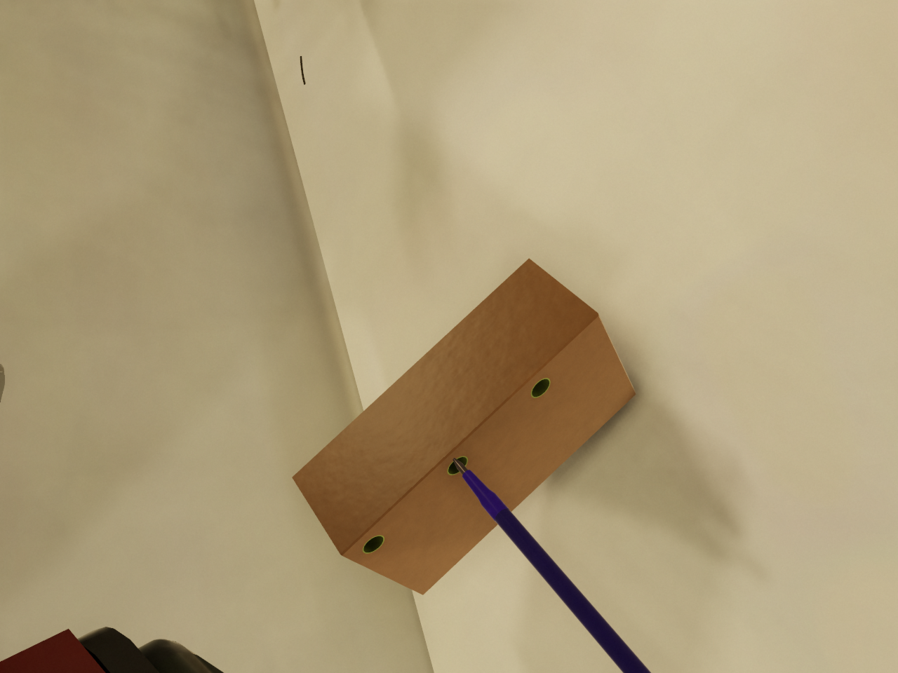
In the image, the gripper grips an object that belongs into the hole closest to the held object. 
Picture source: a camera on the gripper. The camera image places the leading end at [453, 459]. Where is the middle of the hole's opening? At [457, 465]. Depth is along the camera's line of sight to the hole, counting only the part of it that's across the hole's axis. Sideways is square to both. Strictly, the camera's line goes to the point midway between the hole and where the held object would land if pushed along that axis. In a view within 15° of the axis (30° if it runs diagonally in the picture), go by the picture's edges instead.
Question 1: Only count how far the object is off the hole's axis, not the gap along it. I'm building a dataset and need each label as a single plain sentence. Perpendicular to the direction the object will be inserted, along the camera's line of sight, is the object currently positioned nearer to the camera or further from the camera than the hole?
It is positioned nearer to the camera.
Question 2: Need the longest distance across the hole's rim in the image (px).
23 px
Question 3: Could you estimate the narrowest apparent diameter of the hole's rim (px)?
11 px
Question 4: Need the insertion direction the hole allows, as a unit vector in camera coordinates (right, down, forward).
[-0.55, -0.56, 0.62]
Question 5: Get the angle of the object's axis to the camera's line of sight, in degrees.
58.0°
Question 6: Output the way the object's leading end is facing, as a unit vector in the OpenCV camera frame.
[-0.55, -0.55, 0.63]
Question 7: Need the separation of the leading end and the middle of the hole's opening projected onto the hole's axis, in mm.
3.4 mm
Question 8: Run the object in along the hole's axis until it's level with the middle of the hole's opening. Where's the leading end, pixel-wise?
[446, 449]
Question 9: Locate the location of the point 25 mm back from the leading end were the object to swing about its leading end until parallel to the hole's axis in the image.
[516, 533]
